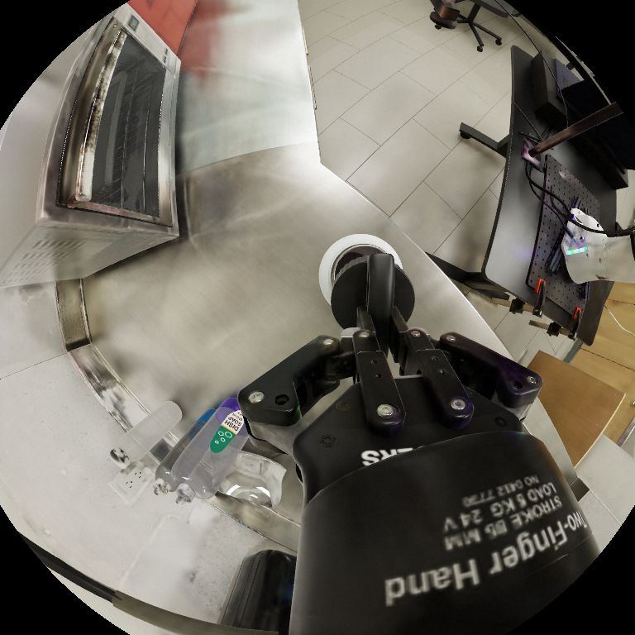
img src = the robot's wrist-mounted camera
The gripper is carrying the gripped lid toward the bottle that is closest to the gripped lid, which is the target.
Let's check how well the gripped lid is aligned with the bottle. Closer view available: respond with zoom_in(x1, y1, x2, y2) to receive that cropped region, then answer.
zoom_in(290, 220, 450, 380)
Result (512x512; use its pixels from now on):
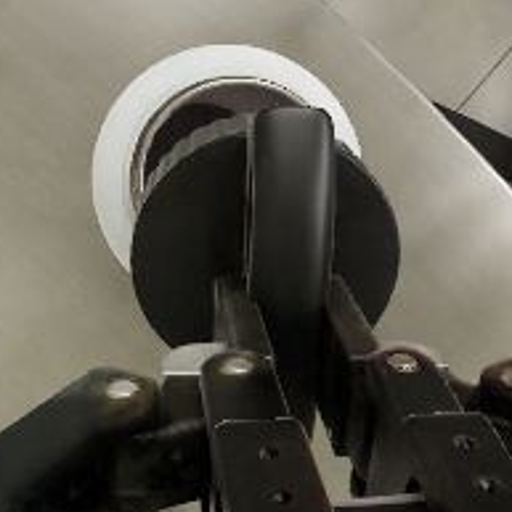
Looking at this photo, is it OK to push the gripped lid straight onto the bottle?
No. Tilt the gripped lid's rear end 15 deg up in the image, pivoting on its leading end. Move the gripped lid 4 mm left and 14 mm up in the image. Then push it straight on.
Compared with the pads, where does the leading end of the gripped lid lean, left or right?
Right
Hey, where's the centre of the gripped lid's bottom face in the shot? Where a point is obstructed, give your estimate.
x=260, y=236
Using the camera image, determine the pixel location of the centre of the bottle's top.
x=240, y=181
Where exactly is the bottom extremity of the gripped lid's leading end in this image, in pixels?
x=253, y=348
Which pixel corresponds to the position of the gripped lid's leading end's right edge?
x=383, y=240
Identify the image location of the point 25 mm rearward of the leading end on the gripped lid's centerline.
x=269, y=271
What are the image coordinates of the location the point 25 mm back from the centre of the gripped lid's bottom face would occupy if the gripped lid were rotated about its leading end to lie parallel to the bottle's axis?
x=273, y=244
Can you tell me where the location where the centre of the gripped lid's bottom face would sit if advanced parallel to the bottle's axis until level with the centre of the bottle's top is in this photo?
x=255, y=233
